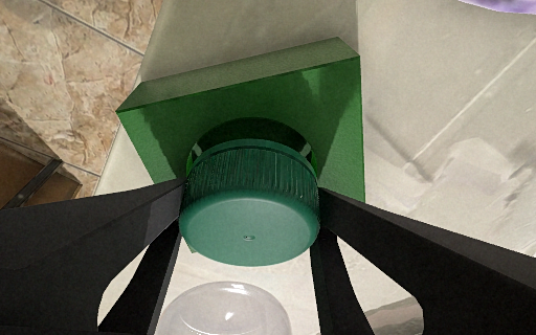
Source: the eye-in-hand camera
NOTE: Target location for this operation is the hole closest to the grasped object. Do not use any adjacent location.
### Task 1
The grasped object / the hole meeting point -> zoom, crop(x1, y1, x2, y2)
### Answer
crop(90, 30, 340, 280)
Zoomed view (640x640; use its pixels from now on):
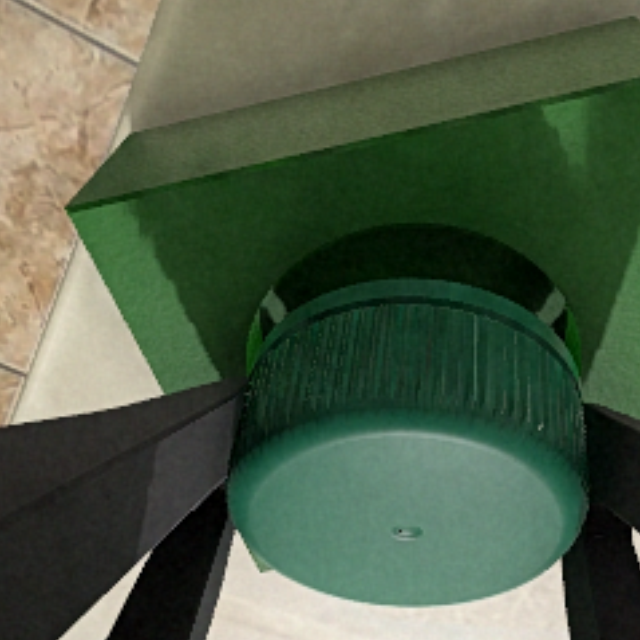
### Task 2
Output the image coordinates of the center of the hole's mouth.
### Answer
[415, 375]
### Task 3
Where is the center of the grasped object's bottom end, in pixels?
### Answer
[416, 404]
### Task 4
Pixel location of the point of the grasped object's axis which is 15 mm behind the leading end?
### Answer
[411, 501]
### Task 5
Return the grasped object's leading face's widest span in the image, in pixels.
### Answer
330 px
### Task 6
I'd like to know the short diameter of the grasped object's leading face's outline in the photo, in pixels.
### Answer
218 px
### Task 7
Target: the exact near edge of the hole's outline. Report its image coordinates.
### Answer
[413, 222]
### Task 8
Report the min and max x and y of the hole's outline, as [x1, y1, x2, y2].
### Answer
[247, 222, 580, 496]
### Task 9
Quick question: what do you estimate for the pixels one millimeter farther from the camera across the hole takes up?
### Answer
5.9
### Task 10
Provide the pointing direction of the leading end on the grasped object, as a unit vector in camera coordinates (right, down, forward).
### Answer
[0.00, -0.71, 0.70]
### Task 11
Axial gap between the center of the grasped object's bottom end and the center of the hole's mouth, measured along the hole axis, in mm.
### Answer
5 mm
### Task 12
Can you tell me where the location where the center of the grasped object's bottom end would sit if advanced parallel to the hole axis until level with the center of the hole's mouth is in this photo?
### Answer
[415, 380]
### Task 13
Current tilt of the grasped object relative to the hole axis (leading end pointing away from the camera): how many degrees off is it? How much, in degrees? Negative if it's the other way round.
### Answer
-11
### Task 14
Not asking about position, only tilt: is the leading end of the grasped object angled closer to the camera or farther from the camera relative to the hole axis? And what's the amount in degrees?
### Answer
closer, 11°
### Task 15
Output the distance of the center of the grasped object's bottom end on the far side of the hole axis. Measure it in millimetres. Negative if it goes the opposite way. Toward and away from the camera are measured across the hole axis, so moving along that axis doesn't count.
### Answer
1
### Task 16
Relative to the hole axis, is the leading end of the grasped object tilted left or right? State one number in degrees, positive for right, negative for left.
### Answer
3
